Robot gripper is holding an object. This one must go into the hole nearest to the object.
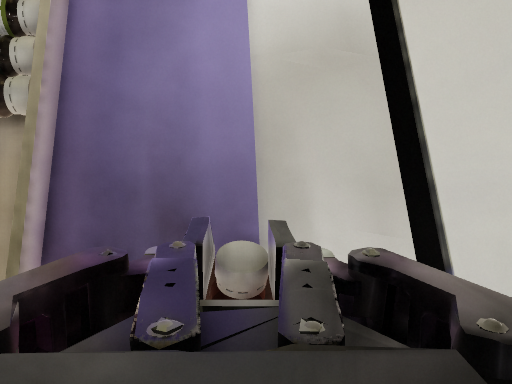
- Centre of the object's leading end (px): (241, 281)
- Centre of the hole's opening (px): (237, 291)
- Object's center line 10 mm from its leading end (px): (242, 262)
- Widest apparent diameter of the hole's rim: 56 px
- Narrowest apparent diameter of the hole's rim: 40 px
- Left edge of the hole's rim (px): (209, 291)
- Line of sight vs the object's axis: 48°
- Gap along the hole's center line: 2.6 mm
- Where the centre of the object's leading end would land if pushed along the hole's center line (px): (241, 286)
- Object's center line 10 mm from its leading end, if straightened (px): (242, 263)
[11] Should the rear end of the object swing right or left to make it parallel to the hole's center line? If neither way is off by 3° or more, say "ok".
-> ok
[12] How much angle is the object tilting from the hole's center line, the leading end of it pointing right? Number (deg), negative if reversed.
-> 0
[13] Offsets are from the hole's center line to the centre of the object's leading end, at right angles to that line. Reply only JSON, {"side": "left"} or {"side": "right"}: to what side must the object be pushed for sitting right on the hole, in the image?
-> {"side": "left"}
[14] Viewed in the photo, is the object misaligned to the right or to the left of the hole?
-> Right
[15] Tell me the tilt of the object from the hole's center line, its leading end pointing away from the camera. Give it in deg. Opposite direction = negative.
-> -1
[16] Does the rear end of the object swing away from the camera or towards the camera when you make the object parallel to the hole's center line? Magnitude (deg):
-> Towards, 1°
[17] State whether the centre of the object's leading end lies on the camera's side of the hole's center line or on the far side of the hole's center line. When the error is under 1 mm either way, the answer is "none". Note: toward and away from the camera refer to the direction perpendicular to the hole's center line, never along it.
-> Far side
